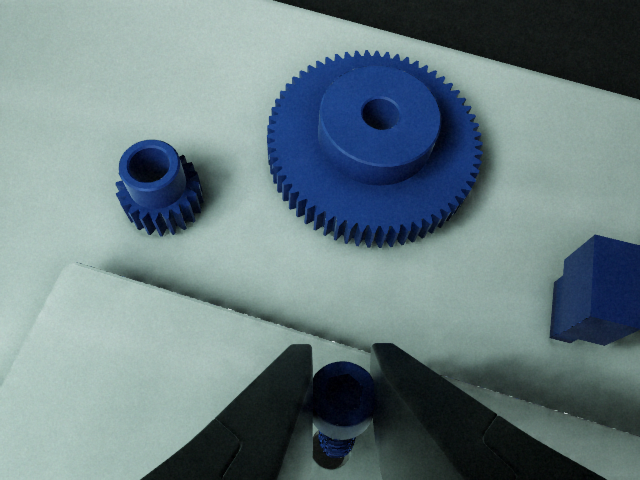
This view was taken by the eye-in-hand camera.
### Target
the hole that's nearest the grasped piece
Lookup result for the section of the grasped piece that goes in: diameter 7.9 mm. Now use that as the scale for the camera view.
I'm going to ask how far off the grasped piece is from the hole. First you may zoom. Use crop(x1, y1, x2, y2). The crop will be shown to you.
crop(290, 370, 400, 480)
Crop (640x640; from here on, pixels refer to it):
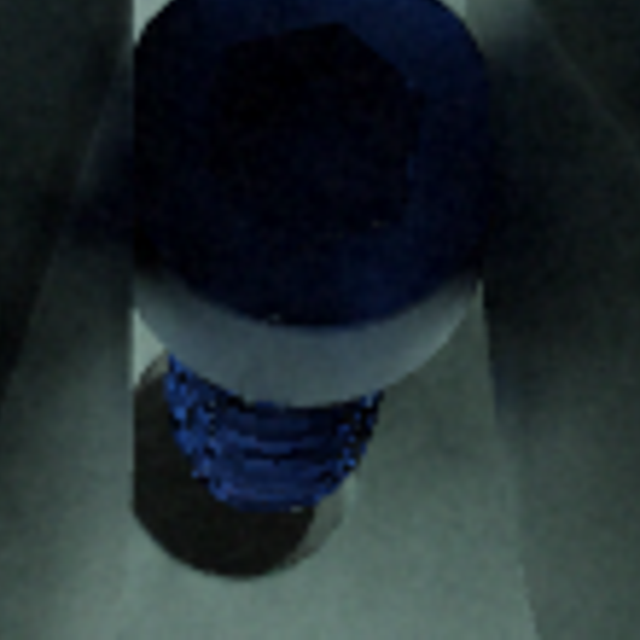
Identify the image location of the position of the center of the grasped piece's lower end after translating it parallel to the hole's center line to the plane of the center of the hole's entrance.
(265, 408)
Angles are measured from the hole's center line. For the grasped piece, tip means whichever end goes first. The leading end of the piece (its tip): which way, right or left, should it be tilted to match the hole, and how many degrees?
Left, 2°
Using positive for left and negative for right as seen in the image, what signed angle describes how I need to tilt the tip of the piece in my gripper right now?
2°
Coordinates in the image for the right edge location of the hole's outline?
(358, 449)
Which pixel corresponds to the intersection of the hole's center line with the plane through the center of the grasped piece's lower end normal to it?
(244, 444)
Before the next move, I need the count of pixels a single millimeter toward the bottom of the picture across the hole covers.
27.9
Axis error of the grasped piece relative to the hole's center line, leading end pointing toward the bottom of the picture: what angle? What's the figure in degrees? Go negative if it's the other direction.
12
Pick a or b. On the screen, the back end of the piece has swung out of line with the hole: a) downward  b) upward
b
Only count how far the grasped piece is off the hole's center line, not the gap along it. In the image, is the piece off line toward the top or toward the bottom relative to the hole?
Toward the top
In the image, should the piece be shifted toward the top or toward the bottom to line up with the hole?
Toward the bottom
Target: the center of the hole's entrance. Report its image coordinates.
(240, 448)
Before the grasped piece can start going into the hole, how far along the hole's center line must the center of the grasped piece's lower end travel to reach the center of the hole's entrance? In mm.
Hard to tell from nearly end-on: probably 0 to 14 mm. A side view would help.
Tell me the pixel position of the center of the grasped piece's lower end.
(270, 403)
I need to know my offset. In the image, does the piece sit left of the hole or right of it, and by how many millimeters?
Right of it, 1 mm
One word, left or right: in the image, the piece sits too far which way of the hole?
right
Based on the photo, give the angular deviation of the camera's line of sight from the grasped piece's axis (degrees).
17°
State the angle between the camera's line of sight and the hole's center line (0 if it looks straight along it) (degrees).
6°
